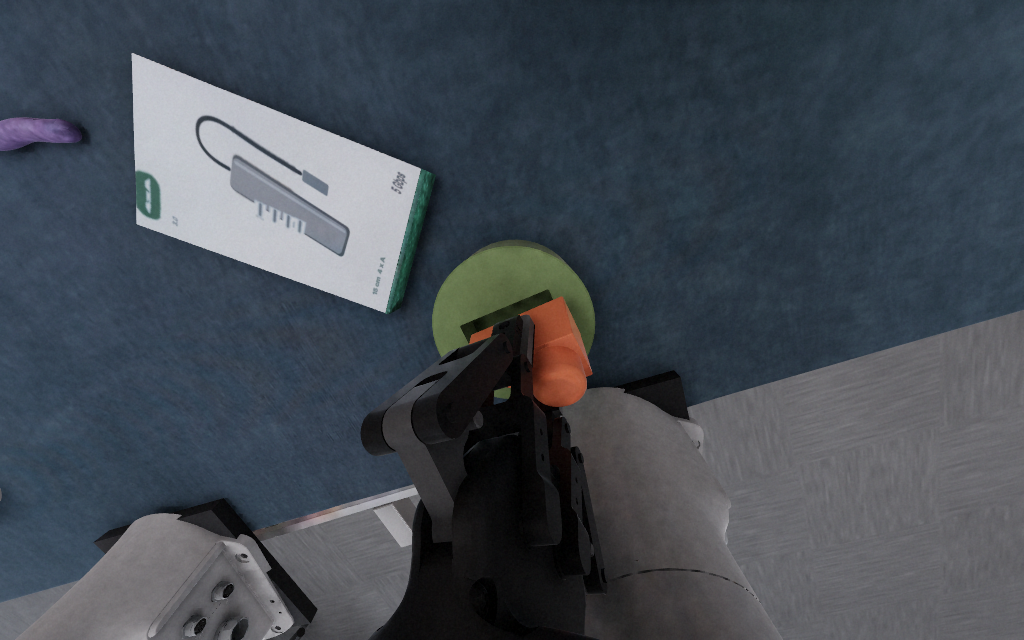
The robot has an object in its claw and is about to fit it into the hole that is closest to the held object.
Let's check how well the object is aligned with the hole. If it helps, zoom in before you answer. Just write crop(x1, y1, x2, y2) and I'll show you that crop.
crop(400, 210, 650, 460)
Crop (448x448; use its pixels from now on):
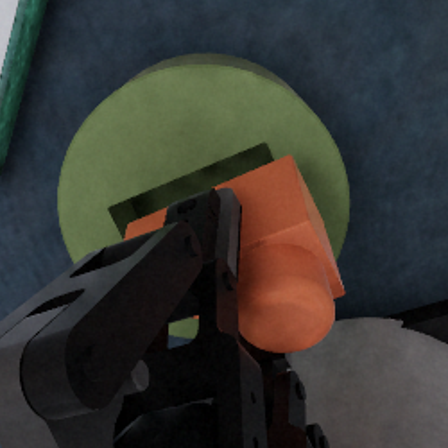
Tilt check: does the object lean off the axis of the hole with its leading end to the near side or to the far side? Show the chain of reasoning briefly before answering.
Leading end at (224, 222)
10 mm back along its center line: (225, 239)
If it were straight, that would be at (224, 233)
The difference has a component of 6.7 px to the far side
At about 2.7 px/mm, that's 6.7 / 2.7 = 2.5 mm
Its back end leans asin(2.5 / 10) = 14° that way, so its leading end points to the near side
Answer: Near side
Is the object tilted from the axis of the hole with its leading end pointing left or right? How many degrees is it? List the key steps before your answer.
Leading end at (224, 222)
10 mm back along its center line: (225, 239)
If it were straight, that would be at (224, 233)
The difference has a component of 0.9 px right
At about 2.93 px/mm, that's 0.9 / 2.93 = 0.3 mm
Its back end leans asin(0.3 / 10) = 2° that way, so its leading end points left
Answer: 2 degrees left
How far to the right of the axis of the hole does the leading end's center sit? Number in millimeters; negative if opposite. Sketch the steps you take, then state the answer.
Leading end at (224, 222), hole at (202, 214)
Gap along the axis ≈ 14.2 mm
Pushed straight in, it lands at (224, 209)
Its miss has a component of 21.7 px right
Scale that way ≈ 2.61 px/mm
Offset = 21.7 / 2.61 = 8.3 mm
Answer: 8.3
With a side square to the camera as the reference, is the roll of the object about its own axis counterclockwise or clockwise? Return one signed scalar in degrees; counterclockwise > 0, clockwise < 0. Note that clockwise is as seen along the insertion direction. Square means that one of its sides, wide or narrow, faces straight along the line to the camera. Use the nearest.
24
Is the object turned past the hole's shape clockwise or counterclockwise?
counterclockwise
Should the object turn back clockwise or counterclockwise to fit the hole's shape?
clockwise
